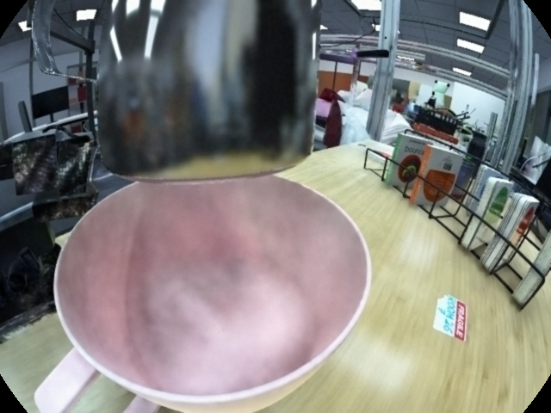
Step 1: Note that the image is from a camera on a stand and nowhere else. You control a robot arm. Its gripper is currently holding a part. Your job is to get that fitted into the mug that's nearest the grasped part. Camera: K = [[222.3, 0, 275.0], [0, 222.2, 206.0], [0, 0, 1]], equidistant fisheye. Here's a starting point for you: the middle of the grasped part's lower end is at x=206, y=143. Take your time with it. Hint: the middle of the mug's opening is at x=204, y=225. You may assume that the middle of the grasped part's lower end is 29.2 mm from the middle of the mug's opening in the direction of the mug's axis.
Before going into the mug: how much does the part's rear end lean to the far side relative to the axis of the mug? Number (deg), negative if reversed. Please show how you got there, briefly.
Leading end at x=206, y=143
50 mm back along its center line: x=213, y=8
If it were straight, that would be at x=214, y=9
The difference has a component of 0.2 px to the near side
At about 0.92 px/mm, that's 0.2 / 0.92 = 0.2 mm
Its rear end leans asin(0.2 / 50) = 0° that way
So: 0
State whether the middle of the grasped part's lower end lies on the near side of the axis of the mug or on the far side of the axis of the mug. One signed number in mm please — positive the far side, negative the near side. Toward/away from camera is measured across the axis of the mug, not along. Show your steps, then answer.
Leading end at x=206, y=143, mug at x=204, y=225
Gap along the axis ≈ 29.2 mm
Pushed straight in, it lands at x=209, y=212
Its miss has a component of 12.7 px to the far side
Scale that way ≈ 1.35 px/mm
Offset = 12.7 / 1.35 = 9.4 mm
So: 9.4
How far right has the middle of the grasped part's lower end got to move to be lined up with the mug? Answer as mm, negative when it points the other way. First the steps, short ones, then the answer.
Leading end at x=206, y=143, mug at x=204, y=225
Gap along the axis ≈ 29.2 mm
Pushed straight in, it lands at x=209, y=212
Its miss has a component of 6.0 px right
Scale that way ≈ 2.45 px/mm
Offset = 6.0 / 2.45 = 2.4 mm
So: -2.4
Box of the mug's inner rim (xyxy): [57, 169, 365, 394]
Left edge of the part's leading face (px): x=111, y=153
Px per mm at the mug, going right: 2.6
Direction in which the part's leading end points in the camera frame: [-0.08, 0.86, 0.50]
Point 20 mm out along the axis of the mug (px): x=201, y=177
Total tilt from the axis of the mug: 0°
